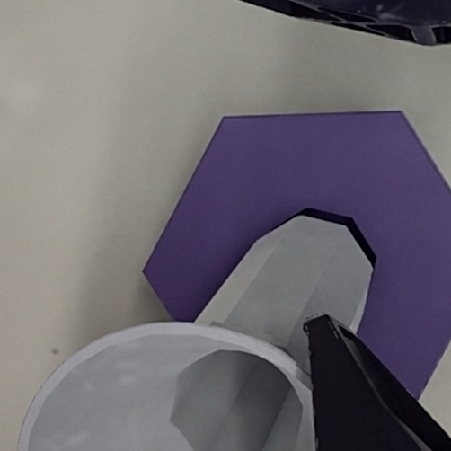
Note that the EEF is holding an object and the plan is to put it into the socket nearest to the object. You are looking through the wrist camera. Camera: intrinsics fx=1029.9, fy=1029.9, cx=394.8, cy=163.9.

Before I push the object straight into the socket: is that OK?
Not yet. Swing the object's rear end 5 deg to the right and 11 deg toward the top of the picture, pivoting on its leading end. Move the object 1.2 mm to the left and 1.9 mm toward the bottom of the picture. Then push it straight in.
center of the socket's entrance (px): (317,266)
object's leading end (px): (314,270)
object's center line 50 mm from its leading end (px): (249,388)
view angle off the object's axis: 23 deg
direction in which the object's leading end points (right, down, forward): [0.11, -0.24, 0.96]
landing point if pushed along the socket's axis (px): (322,257)
